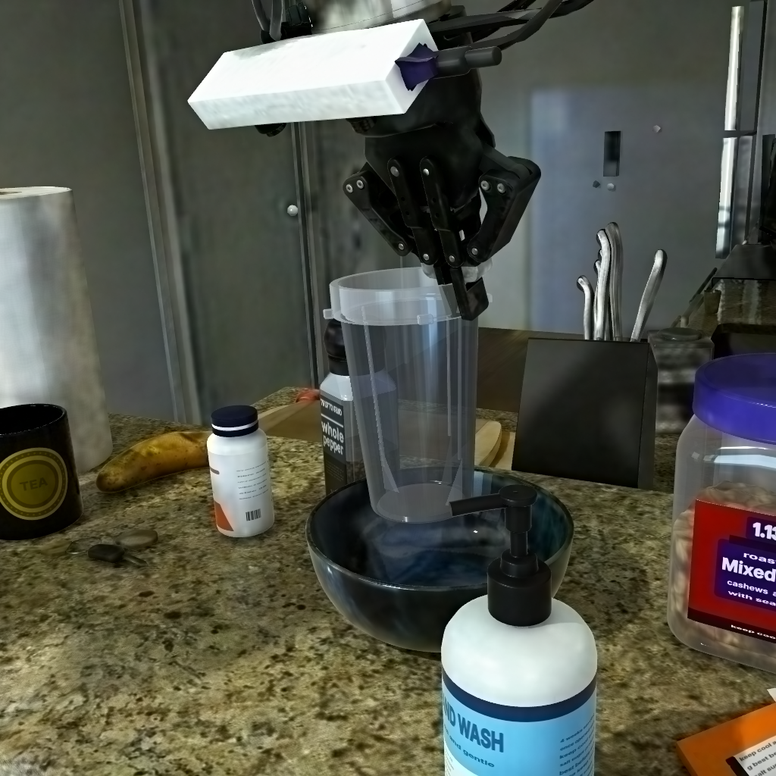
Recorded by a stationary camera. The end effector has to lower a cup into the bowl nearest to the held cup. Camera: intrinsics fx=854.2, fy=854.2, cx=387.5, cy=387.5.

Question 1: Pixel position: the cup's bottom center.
[422, 503]
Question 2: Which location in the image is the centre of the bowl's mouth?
[437, 519]
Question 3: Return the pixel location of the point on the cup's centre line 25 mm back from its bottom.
[419, 470]
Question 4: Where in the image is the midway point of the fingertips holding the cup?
[468, 311]
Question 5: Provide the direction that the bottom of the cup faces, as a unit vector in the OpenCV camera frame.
[0.07, 0.96, 0.26]
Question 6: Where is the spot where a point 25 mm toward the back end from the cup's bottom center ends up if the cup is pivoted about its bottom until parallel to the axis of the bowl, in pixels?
[420, 470]
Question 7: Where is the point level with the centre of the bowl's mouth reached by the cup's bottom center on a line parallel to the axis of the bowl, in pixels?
[422, 508]
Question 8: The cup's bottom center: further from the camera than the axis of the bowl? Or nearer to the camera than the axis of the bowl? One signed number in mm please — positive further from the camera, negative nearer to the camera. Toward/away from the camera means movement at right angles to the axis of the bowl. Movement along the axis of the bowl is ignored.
+18
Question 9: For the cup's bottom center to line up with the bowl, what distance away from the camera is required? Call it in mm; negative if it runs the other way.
-18
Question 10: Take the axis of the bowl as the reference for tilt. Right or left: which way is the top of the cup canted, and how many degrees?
Left, 2 degrees
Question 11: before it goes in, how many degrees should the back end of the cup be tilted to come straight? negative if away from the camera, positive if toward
+2°
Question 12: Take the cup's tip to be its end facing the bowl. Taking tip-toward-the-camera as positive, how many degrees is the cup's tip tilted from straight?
2 degrees
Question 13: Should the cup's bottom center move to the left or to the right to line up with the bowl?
Right
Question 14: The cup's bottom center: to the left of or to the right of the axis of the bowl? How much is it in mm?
10 mm left
